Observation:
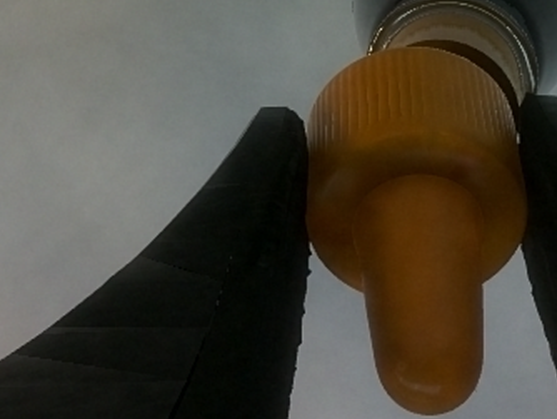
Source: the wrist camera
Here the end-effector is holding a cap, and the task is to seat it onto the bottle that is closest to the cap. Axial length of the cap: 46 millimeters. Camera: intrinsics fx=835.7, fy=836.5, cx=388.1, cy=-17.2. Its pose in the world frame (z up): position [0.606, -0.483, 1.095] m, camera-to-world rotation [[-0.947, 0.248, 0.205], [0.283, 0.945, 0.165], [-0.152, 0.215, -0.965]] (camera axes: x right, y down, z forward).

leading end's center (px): (409, 133)
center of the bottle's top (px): (440, 114)
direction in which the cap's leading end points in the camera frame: [-0.03, -0.43, 0.90]
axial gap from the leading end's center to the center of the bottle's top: 8 mm
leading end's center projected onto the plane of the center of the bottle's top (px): (416, 115)
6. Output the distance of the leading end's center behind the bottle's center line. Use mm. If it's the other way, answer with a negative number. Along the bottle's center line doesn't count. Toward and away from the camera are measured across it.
1
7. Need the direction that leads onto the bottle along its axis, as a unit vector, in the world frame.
[0.00, 0.00, -1.00]
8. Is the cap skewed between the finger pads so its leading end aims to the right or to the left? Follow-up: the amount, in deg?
0°
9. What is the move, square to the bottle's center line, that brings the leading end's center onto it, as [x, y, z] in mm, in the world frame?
[-3.9, 0.8, 0.0]
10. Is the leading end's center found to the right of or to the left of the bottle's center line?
left
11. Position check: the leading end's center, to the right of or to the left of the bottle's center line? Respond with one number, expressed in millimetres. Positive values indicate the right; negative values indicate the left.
-4
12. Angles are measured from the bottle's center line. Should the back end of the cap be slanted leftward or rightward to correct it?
It should be slanted leftward.
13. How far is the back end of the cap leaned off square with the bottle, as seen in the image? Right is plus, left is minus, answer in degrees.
13°
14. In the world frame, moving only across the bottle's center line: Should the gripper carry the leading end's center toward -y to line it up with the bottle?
no
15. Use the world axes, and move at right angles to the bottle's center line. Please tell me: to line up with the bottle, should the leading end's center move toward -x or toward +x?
-x
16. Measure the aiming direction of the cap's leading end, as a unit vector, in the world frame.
[0.10, -0.26, -0.96]
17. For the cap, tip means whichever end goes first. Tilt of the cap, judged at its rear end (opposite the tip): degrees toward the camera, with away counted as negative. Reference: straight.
-10°
